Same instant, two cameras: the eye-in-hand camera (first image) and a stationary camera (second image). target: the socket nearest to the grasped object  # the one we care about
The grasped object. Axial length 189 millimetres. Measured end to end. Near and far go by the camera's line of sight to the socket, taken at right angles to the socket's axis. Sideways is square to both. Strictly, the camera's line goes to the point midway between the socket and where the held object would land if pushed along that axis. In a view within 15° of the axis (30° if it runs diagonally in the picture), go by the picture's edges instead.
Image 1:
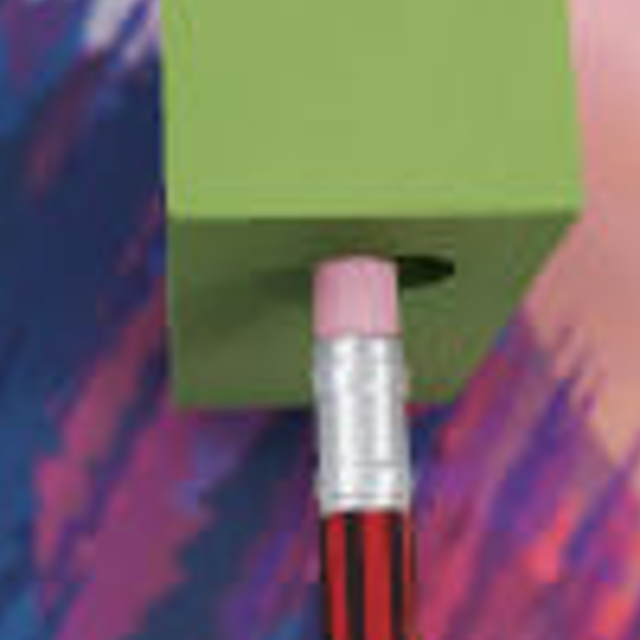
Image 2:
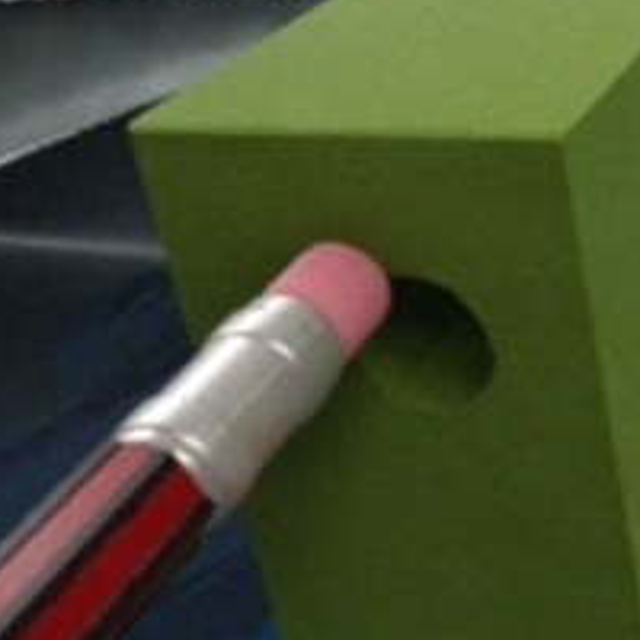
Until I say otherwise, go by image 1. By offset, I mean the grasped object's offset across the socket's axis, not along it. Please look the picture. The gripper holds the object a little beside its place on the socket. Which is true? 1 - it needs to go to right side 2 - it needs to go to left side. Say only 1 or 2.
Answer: 1
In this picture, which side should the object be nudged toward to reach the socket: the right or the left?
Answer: It should be nudged toward the right.
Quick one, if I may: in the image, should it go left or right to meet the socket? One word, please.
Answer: right
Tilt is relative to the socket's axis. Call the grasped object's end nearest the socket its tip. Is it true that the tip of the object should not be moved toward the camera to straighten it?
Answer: Yes
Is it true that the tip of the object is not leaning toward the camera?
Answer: No
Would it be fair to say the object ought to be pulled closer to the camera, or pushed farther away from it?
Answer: pushed
